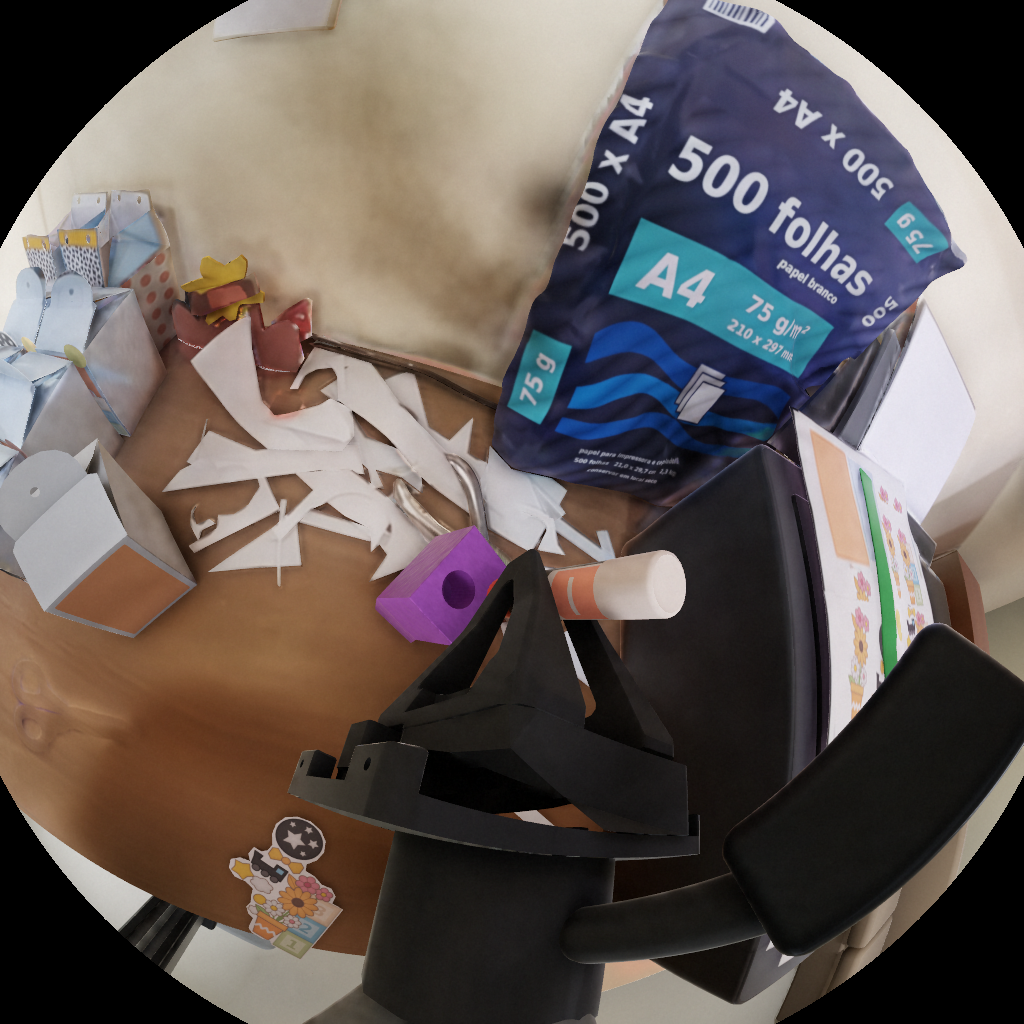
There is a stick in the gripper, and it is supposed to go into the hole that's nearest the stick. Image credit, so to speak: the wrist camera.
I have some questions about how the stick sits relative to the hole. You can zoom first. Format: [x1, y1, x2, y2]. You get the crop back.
[360, 460, 620, 720]
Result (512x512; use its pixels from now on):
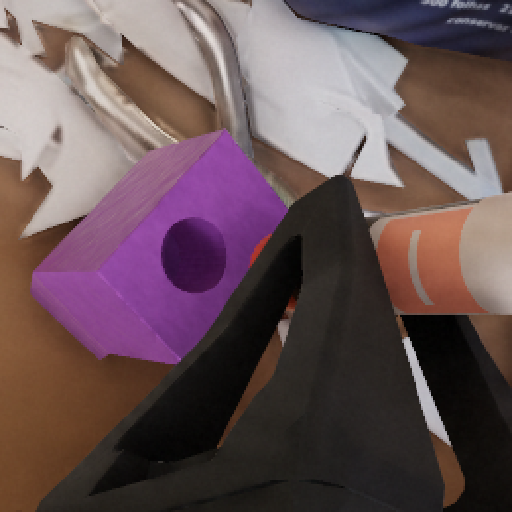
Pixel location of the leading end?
(281, 270)
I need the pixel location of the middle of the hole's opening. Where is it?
(195, 255)
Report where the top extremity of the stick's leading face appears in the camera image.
(278, 231)
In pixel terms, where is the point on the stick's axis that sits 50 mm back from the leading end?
(446, 259)
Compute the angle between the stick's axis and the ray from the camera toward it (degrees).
32 deg
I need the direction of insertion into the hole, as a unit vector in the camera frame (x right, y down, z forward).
[-0.64, 0.19, 0.74]
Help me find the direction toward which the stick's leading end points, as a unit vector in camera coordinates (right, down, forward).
[-0.55, 0.21, 0.81]
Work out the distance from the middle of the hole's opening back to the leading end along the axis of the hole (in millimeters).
30.1 mm
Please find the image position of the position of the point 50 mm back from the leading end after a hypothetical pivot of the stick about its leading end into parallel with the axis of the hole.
(469, 259)
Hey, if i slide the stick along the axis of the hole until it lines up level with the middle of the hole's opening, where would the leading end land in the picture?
(204, 273)
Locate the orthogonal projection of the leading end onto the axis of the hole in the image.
(271, 249)
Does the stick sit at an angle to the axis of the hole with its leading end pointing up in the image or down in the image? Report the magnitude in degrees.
0 deg
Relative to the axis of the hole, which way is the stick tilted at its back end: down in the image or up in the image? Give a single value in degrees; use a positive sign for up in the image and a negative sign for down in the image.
0
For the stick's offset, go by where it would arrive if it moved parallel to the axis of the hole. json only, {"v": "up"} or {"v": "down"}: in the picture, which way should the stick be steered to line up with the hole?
{"v": "up"}
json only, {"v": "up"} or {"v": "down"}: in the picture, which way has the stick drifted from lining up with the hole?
{"v": "down"}
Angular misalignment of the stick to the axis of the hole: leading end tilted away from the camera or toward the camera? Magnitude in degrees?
away, 7 deg
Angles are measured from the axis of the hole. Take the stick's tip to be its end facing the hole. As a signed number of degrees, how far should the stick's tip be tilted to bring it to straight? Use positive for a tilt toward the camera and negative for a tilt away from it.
+7°
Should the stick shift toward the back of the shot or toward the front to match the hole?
Toward the front
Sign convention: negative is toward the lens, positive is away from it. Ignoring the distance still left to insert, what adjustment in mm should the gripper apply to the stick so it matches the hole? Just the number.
-2.3
